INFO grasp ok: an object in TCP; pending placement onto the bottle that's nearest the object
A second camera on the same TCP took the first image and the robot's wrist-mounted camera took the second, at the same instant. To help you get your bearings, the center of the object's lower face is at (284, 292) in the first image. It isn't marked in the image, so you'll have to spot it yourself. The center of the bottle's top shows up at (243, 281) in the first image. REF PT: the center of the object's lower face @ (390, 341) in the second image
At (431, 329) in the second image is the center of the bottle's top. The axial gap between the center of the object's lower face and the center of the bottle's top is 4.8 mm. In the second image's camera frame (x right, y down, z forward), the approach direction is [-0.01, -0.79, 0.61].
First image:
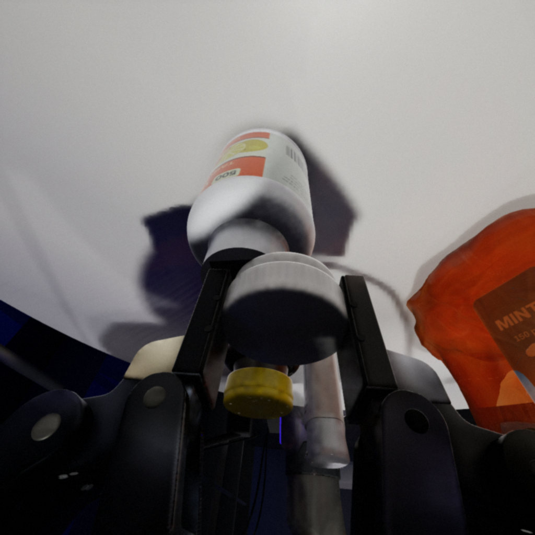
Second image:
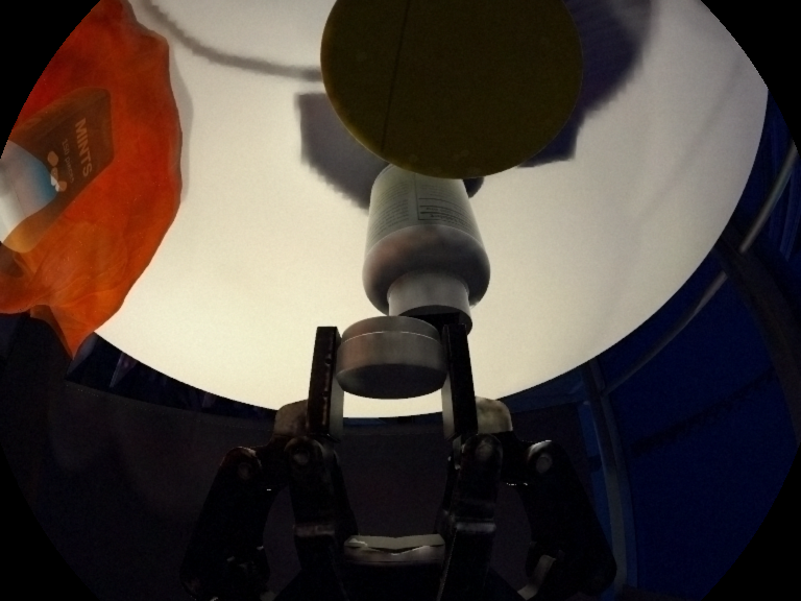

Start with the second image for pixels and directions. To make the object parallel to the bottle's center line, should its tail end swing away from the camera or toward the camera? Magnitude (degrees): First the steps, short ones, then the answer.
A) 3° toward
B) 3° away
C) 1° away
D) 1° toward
Leading end at (390, 341)
10 mm back along its center line: (391, 366)
If it were straight, that would be at (390, 365)
The difference has a component of 0.6 px away from the camera
At about 1.19 px/mm, that's 0.6 / 1.19 = 0.5 mm
Its tail end leans asin(0.5 / 10) = 3° that way, so its leading end points toward the camera
=> A
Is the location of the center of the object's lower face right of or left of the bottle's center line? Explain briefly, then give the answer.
Leading end at (390, 341), bottle at (431, 329)
Gap along the axis ≈ 4.8 mm
Pushed straight on, it lands at (390, 330)
Its miss has a component of 40.2 px left
Scale that way ≈ 2.64 px/mm
Offset = 40.2 / 2.64 = 15.2 mm
=> Left
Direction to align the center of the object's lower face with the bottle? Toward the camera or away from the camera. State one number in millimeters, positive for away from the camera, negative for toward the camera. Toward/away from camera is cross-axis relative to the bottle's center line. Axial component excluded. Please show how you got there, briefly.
The second image: leading end at (390, 341), bottle at (431, 329)
The first image: leading end at (284, 292), bottle at (243, 281)
Let g be the gap along the axis, d the offset away from the second image's camera, and s the offset to the right in the second image
s ≈ -15.2 mm
In the second image it looks 3.0 mm out along the axis: 0.85 g + 0.52 d + 0.04 s = 3.0
In the first image it looks 1.6 mm out along the axis: 0.73 g - 0.66 d + 0.16 s = 1.6
Solving: g = 4.8 mm, d = -0.8 mm
=> +0.8
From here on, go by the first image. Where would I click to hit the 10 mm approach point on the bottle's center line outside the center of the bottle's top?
(239, 302)
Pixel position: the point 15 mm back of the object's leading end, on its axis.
(283, 328)
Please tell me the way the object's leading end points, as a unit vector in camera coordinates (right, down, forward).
[0.08, -0.65, 0.76]
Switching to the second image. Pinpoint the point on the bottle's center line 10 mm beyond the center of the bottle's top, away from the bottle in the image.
(432, 353)
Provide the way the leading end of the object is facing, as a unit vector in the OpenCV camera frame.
[-0.03, -0.82, 0.57]
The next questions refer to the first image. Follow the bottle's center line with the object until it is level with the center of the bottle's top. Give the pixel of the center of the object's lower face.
(284, 283)
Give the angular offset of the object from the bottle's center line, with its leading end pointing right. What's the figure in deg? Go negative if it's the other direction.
+1
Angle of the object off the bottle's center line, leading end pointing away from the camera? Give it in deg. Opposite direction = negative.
+3
